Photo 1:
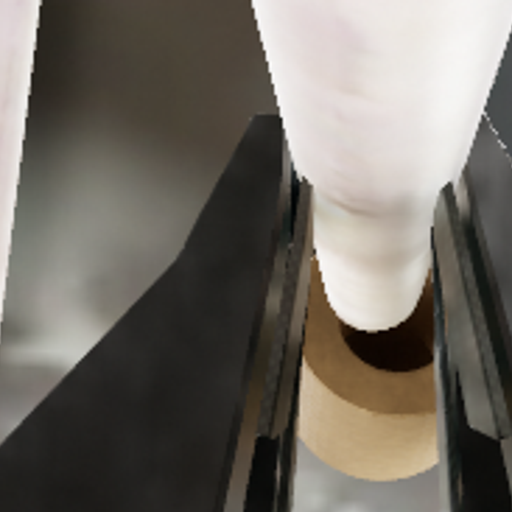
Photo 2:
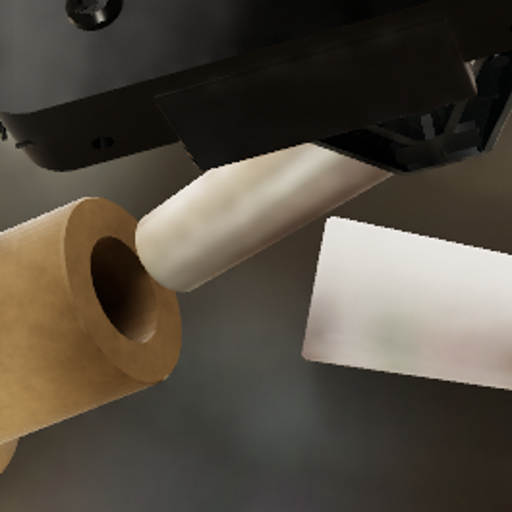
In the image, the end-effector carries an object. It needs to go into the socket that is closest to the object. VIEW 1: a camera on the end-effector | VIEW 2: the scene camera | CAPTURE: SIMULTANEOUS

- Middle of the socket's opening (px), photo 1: (397, 316)
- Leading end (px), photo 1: (373, 285)
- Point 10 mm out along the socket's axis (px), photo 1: (403, 288)
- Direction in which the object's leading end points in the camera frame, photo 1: [-0.05, 0.23, 0.97]
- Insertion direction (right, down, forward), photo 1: [-0.12, 0.41, 0.91]
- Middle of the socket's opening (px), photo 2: (124, 289)
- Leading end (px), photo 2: (164, 255)
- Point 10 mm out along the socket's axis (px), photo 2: (178, 267)
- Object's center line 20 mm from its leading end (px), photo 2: (258, 195)
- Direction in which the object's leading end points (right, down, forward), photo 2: [-0.75, 0.44, 0.49]
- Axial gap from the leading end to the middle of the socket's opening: 0.007 m
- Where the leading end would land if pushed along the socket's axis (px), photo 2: (129, 270)
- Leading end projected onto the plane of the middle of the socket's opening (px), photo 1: (370, 303)
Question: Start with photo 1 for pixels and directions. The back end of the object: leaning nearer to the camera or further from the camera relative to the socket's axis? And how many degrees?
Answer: Nearer, 11.1 degrees
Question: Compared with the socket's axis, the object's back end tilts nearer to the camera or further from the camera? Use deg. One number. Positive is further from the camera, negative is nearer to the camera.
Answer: -11.1
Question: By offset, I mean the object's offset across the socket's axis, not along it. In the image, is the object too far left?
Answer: Yes
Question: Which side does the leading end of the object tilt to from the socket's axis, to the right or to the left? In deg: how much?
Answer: Right, 1.6 degrees
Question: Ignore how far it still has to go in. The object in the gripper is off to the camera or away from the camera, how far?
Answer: Away from the camera, 1 mm.
